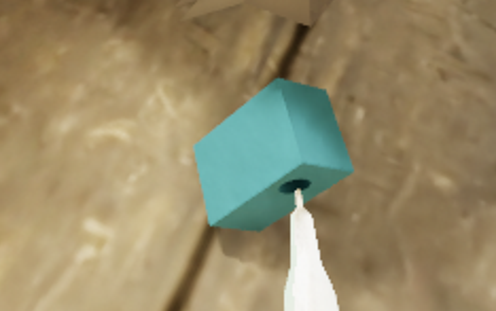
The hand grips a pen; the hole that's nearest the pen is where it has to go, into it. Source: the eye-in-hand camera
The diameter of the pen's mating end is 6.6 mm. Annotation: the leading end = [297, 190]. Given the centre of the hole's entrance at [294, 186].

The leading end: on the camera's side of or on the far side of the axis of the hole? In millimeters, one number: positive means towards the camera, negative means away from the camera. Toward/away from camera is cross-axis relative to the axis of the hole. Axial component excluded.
2
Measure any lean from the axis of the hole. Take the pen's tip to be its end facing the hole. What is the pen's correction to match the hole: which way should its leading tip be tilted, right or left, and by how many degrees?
Left, 9 degrees
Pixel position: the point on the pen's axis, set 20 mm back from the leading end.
[305, 260]
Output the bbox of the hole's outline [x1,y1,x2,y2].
[278, 178, 310, 193]
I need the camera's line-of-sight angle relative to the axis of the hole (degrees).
68
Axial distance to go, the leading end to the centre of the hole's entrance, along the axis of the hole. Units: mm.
2 mm
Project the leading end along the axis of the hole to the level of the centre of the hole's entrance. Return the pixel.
[295, 182]
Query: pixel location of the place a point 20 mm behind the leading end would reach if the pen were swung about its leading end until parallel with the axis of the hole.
[317, 259]
